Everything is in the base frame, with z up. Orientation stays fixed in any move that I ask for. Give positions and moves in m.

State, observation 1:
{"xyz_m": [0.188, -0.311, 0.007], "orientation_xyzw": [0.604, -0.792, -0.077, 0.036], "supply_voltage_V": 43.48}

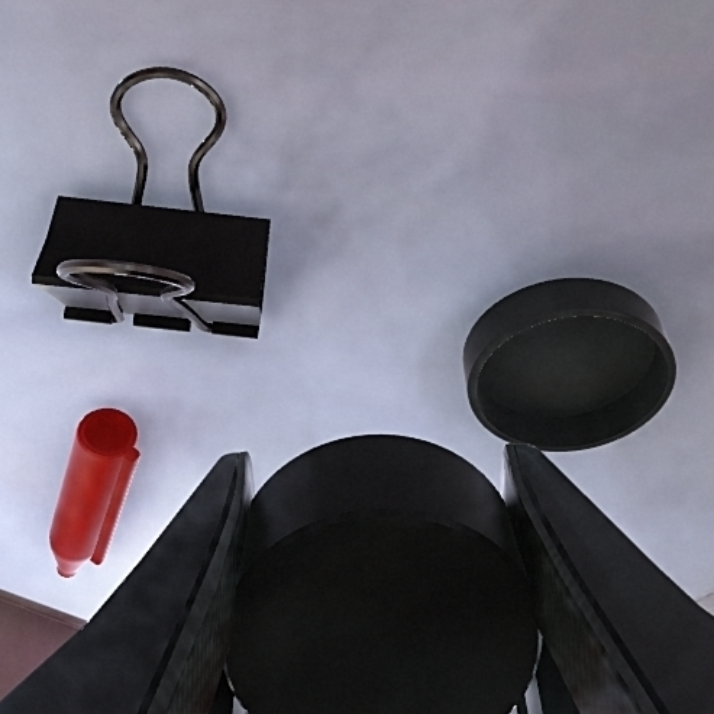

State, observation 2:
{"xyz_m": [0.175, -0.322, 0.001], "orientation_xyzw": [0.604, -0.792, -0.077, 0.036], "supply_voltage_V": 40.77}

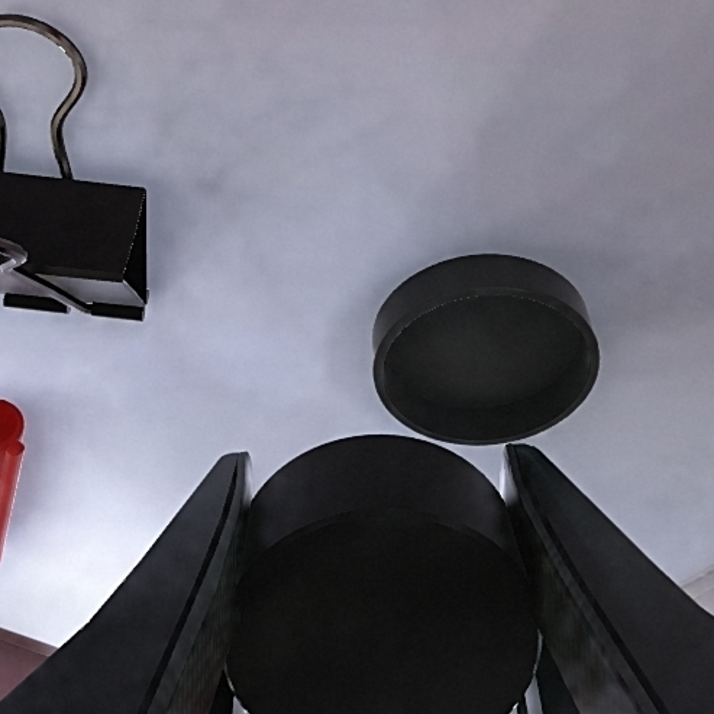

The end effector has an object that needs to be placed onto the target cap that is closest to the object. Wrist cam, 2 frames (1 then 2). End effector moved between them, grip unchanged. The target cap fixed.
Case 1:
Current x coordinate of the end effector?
0.175 m
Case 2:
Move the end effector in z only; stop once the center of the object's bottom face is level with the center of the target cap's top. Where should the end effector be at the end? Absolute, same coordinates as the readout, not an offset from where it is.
[0.175, -0.322, -0.025]
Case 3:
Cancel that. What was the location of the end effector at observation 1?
[0.188, -0.311, 0.007]
